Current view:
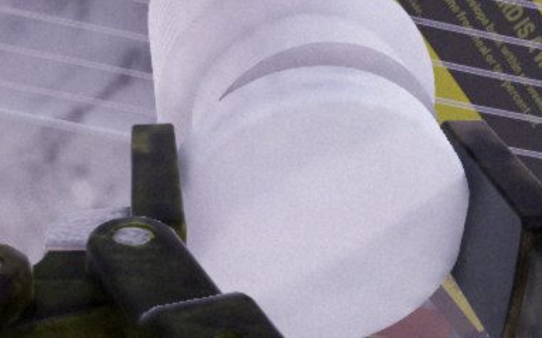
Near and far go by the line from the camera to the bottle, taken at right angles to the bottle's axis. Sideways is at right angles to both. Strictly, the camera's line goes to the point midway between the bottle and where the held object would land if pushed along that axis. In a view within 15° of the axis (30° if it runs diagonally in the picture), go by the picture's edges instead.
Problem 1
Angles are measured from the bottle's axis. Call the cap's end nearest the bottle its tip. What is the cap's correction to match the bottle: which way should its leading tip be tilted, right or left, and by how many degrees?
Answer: Left, 2 degrees

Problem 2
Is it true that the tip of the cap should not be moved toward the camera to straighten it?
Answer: Yes

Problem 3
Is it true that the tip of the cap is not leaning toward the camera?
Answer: No

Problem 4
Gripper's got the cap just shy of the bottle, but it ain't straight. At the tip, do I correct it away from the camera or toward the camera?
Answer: Away

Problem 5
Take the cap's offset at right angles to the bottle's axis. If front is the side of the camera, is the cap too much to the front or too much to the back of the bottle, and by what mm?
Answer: Too much to the back, 2 mm.

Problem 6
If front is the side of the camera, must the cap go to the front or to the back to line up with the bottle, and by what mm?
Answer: To the front, 2 mm.

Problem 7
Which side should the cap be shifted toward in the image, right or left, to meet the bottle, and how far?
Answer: Right, 4 mm

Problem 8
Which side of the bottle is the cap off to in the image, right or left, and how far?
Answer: Left, 4 mm

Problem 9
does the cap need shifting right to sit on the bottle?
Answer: yes
